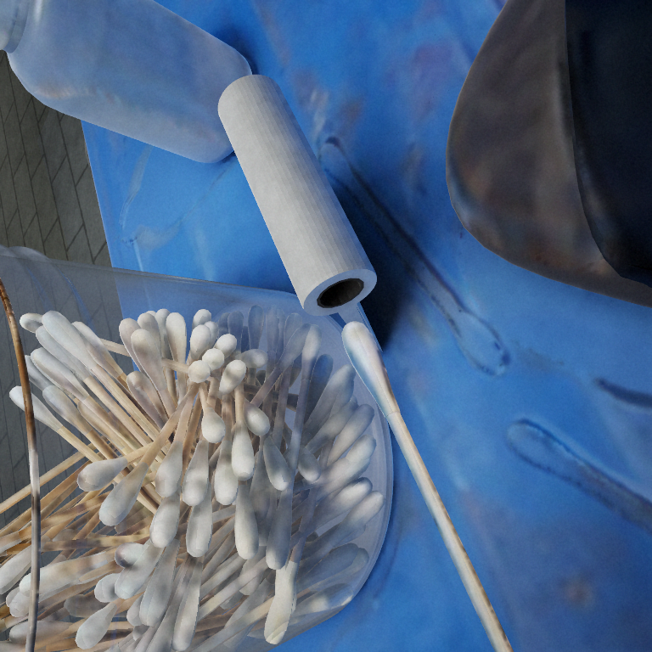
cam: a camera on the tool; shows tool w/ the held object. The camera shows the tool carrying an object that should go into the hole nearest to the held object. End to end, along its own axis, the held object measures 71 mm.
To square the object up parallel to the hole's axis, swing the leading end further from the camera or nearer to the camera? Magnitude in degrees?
0 degrees
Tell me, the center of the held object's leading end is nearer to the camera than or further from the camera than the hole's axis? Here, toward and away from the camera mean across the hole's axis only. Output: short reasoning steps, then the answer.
Leading end at (350, 323), hole at (340, 293)
Gap along the axis ≈ 7.5 mm
Pushed straight in, it lands at (331, 283)
Its miss has a component of 13.2 px nearer to the camera
Scale that way ≈ 2.87 px/mm
Offset = 13.2 / 2.87 = 4.6 mm
So: nearer
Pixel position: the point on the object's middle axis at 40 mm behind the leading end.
(481, 604)
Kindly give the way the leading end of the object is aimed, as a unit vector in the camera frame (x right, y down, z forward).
[-0.37, -0.83, 0.41]
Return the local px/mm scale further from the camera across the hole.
2.7
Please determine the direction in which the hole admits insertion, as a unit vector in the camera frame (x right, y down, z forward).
[-0.37, -0.83, 0.40]
